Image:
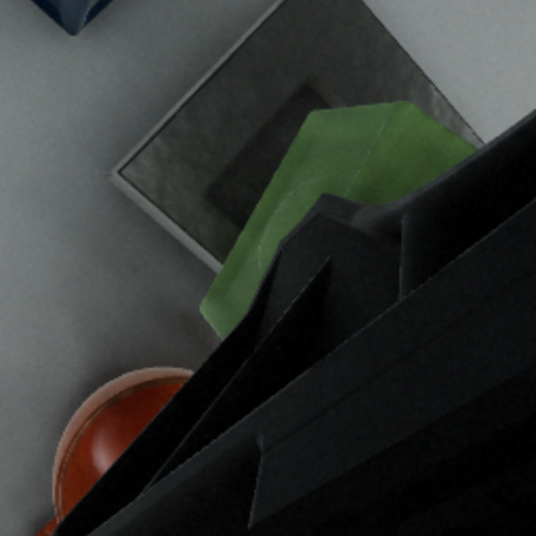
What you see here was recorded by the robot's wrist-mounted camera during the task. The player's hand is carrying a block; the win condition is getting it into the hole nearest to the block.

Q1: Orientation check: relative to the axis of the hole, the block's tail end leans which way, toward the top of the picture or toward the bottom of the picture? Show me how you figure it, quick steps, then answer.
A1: Leading end at [347, 258]
10 mm back along its center line: [362, 265]
If it were straight, that would be at [364, 261]
The difference has a component of 4.5 px toward the bottom of the picture
At about 4.21 px/mm, that's 4.5 / 4.21 = 1.1 mm
Its tail end leans asin(1.1 / 10) = 6° that way, so its leading end points toward the top of the picture
Final answer: down
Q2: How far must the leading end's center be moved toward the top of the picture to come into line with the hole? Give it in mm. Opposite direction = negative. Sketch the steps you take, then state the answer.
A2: Leading end at [347, 258], hole at [319, 188]
Gap along the axis ≈ 59.1 mm
Pushed straight in, it lands at [270, 249]
Its miss has a component of 60.7 px toward the bottom of the picture
Scale that way ≈ 3.05 px/mm
Offset = 60.7 / 3.05 = 19.9 mm
Final answer: 19.9
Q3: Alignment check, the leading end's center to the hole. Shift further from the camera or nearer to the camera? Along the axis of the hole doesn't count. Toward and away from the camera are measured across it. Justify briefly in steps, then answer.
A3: Leading end at [347, 258], hole at [319, 188]
Gap along the axis ≈ 59.1 mm
Pushed straight in, it lands at [270, 249]
Its miss has a component of 48.7 px nearer to the camera
Scale that way ≈ 2.88 px/mm
Offset = 48.7 / 2.88 = 16.9 mm
Final answer: further
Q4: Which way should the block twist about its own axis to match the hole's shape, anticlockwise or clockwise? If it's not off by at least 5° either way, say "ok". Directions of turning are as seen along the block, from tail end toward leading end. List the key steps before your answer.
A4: Across its leading end, its midline runs from [293, 356] to [399, 163]
Matched to the hole, that would run from [273, 343] to [417, 179]
So it's rolled about 13° anticlockwise
Final answer: clockwise
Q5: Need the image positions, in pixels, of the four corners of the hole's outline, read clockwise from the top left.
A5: [313, 69], [421, 184], [324, 306], [200, 194]
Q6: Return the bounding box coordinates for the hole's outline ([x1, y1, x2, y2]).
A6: [200, 69, 421, 306]
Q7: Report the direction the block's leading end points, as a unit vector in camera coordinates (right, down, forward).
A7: [-0.41, -0.13, 0.90]
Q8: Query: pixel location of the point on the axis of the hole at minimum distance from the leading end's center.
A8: [406, 181]
